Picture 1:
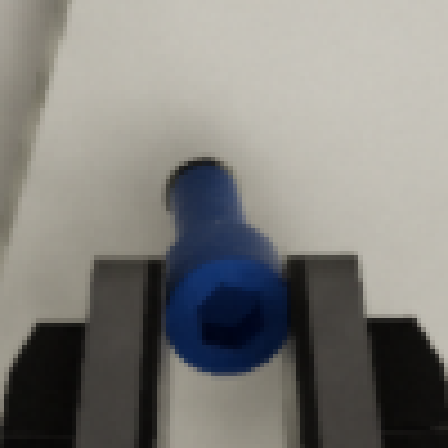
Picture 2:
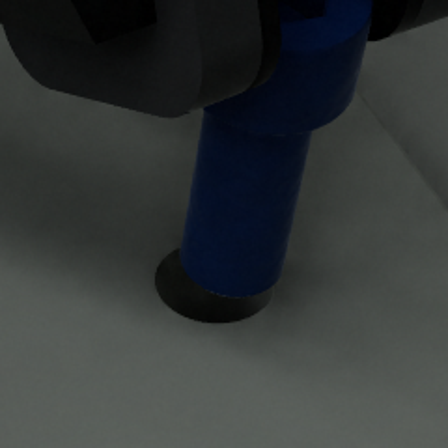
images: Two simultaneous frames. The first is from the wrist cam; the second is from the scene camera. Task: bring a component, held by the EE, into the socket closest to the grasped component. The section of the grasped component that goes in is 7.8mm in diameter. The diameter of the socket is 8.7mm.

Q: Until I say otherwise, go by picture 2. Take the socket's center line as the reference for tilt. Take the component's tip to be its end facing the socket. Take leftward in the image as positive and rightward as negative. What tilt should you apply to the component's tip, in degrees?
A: -5°

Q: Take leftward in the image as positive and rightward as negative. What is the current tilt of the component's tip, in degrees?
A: 5°

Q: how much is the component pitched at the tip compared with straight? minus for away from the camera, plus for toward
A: -4°

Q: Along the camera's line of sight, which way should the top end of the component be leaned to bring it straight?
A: Away from the camera

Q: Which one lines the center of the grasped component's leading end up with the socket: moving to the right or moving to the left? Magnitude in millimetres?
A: Left, 1.1 mm
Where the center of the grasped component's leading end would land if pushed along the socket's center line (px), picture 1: (201, 182)
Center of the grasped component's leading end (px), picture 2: (231, 262)
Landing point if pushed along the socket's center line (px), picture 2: (229, 290)
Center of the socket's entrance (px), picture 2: (215, 279)
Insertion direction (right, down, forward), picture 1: [-0.13, -0.31, 0.94]
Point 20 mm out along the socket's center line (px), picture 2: (226, 71)
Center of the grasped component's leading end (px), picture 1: (204, 195)
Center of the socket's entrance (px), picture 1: (202, 194)
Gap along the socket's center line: 2.8 mm
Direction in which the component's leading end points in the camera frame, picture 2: [-0.12, 0.71, 0.69]
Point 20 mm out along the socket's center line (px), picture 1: (224, 297)
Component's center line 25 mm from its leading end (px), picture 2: (279, 8)

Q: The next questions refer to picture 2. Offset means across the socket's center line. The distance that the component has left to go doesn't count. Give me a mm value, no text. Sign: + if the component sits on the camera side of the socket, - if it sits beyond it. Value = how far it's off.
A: 1.1

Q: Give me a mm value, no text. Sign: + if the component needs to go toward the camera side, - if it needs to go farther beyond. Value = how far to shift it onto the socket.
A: -1.1
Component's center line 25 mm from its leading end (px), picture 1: (227, 308)

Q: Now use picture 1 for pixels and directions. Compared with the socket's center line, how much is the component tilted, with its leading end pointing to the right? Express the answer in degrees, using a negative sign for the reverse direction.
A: 0
